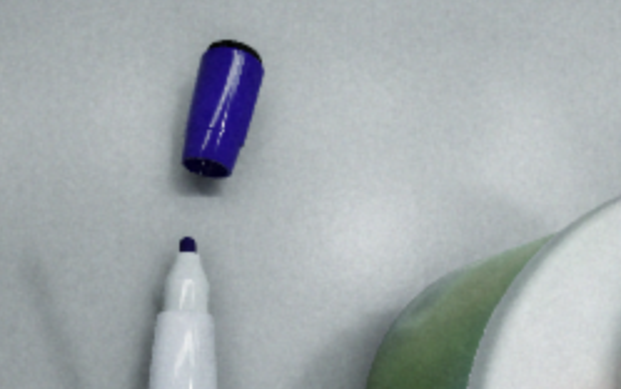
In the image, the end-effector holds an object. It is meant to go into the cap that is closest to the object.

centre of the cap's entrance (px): (206, 168)
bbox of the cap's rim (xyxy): [184, 158, 228, 177]
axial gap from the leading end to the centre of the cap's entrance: 0.019 m
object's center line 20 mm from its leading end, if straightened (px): (169, 307)
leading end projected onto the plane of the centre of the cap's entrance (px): (204, 170)

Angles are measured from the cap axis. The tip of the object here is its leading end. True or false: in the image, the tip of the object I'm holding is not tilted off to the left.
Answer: False

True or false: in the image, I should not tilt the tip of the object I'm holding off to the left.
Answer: True

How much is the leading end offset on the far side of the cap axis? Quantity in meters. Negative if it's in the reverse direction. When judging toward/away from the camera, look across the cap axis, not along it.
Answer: 0.002

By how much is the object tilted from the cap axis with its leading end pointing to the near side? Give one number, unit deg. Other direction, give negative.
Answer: -5.2

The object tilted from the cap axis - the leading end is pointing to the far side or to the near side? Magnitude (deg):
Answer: far side, 5.2 degrees
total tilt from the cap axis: 12.7 degrees
